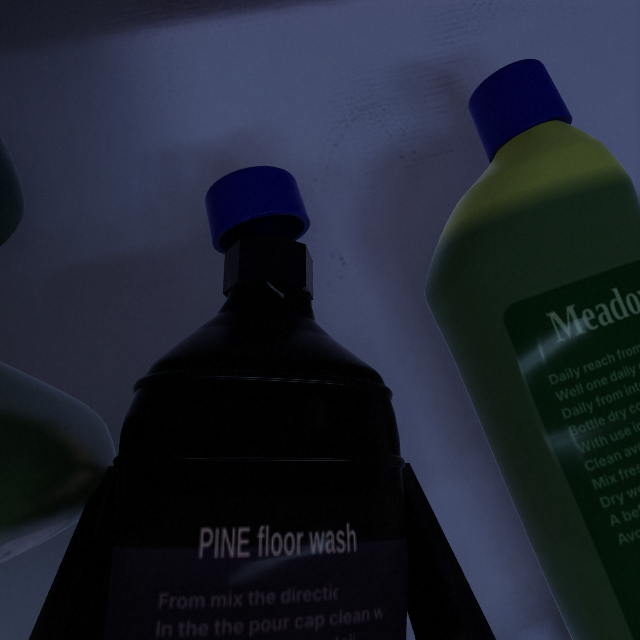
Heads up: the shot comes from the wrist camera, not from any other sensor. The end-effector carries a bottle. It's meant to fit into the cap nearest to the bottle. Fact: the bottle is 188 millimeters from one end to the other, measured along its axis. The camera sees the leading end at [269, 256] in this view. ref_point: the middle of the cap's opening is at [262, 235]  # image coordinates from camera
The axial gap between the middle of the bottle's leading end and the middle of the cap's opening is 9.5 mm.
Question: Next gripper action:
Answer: Tilt the bottle's tail end 14.5° right and 8.6° to the far side, pivoting on its leading end. Shift the bottle 5.7 mm to the far side. Then guide it straight in.
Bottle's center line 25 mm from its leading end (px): [267, 332]
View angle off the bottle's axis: 62.4°
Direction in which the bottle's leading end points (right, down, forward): [-0.01, -0.94, 0.35]
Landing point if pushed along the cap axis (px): [262, 228]
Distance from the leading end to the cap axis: 5.8 mm
